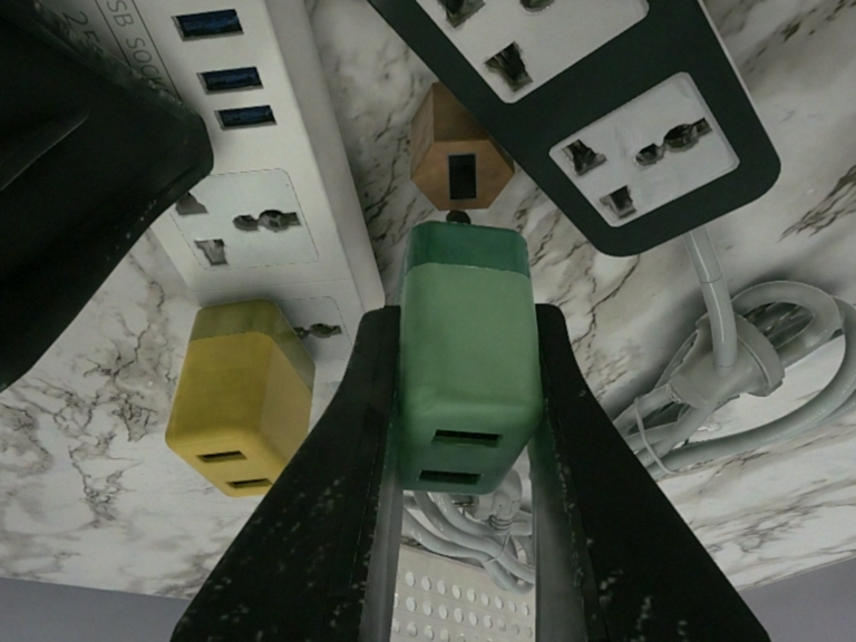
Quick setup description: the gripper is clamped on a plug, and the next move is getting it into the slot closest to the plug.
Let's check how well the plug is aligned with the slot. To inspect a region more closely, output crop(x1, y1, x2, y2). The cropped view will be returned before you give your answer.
crop(310, 120, 640, 450)
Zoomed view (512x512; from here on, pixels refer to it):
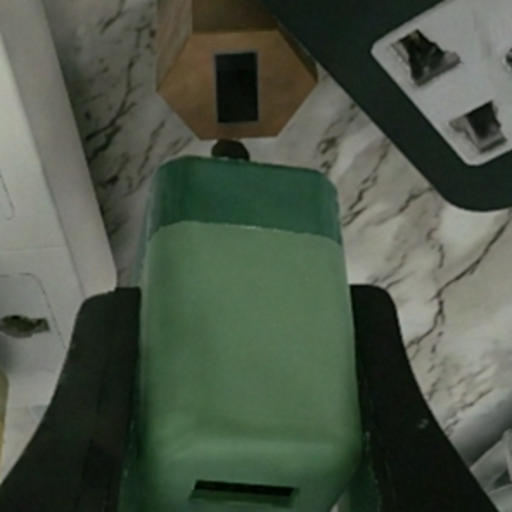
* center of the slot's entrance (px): (236, 88)
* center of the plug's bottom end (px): (221, 170)
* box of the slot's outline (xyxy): [213, 52, 258, 123]
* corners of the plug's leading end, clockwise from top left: (213, 136), (246, 140), (229, 201), (198, 197)
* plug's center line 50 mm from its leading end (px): (228, 442)
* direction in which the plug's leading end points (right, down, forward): [0.00, -0.81, 0.59]
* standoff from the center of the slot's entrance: 13 mm
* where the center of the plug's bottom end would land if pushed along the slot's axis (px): (219, 114)
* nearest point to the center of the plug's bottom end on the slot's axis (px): (239, 144)
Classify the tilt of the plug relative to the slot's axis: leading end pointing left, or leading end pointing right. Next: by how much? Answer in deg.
0°
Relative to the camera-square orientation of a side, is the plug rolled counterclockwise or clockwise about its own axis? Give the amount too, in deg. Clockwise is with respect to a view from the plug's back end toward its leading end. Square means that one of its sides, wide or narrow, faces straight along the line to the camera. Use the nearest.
clockwise, 12°
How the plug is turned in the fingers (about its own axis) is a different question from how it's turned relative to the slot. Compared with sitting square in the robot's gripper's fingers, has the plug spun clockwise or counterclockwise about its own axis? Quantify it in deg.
clockwise, 11°
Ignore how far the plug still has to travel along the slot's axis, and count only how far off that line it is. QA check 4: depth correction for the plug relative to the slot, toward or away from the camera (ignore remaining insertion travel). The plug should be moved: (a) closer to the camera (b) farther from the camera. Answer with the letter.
a
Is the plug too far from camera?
Yes
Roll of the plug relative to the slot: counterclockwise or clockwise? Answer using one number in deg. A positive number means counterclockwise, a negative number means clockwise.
-13
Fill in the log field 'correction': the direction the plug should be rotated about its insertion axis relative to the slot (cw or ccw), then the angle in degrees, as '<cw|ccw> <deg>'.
ccw 13
